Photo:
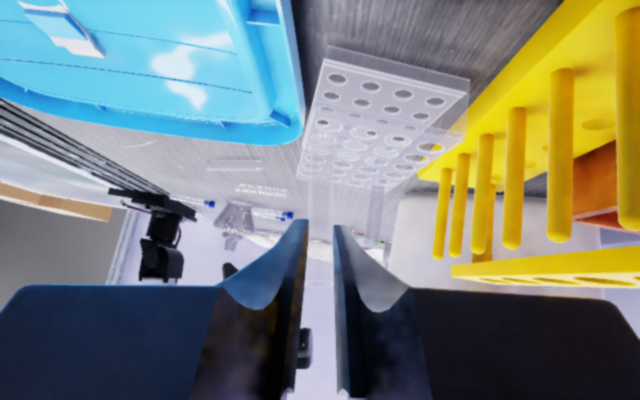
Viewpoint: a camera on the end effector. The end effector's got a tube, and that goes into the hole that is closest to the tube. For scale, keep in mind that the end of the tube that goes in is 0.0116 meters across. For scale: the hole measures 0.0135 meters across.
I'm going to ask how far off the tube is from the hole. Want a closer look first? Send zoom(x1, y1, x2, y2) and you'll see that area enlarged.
zoom(270, 100, 380, 210)
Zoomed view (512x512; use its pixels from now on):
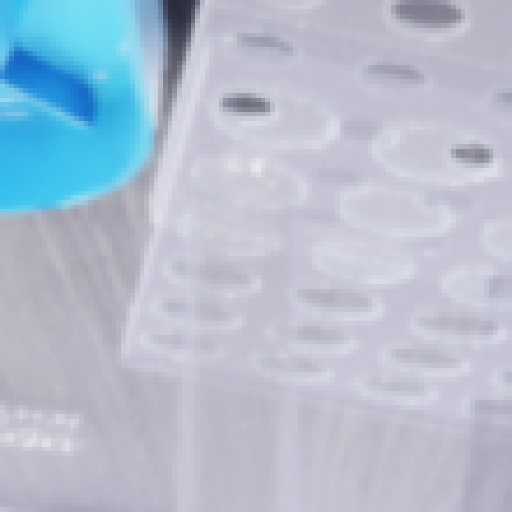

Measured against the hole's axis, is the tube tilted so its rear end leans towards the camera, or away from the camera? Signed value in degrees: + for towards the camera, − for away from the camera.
16

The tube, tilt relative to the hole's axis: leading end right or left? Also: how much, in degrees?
Left, 7°

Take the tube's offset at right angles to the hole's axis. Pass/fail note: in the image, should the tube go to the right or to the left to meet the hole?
To the right
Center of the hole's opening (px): (275, 122)
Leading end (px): (244, 153)
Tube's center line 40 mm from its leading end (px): (237, 472)
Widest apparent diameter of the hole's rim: 122 px
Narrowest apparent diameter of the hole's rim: 51 px
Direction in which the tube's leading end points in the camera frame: [0.02, -0.88, 0.47]
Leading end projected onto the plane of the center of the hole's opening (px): (251, 115)
